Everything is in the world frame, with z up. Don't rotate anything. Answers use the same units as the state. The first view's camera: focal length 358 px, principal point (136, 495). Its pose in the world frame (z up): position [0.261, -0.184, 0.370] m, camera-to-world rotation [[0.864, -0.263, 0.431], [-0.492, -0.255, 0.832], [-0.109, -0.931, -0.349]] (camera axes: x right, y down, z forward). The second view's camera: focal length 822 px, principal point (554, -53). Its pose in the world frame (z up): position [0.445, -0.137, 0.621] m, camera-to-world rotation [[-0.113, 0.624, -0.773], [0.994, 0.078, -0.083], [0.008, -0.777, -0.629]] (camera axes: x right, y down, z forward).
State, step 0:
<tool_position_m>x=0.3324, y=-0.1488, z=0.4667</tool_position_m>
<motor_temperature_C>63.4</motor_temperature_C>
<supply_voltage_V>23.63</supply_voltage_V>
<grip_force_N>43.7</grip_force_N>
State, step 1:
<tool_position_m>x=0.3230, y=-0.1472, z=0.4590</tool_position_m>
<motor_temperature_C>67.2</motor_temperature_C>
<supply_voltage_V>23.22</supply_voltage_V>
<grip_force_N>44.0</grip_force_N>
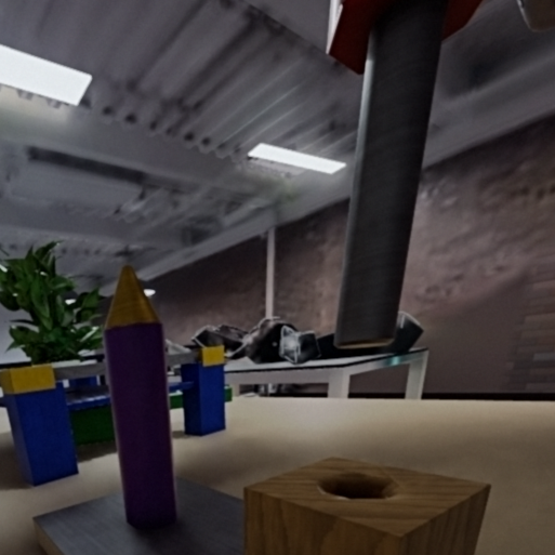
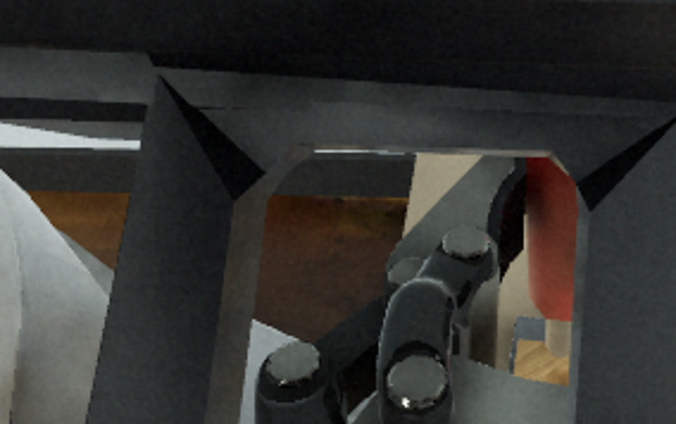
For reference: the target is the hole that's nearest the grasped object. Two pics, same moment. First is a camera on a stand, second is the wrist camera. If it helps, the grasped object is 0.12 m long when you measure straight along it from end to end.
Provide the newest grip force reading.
44.0 N
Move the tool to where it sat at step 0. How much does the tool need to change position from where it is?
x=0.0094, y=-0.0016, z=0.0077
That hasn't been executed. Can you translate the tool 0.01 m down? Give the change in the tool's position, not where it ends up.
x=0.0000, y=0.0000, z=-0.0100
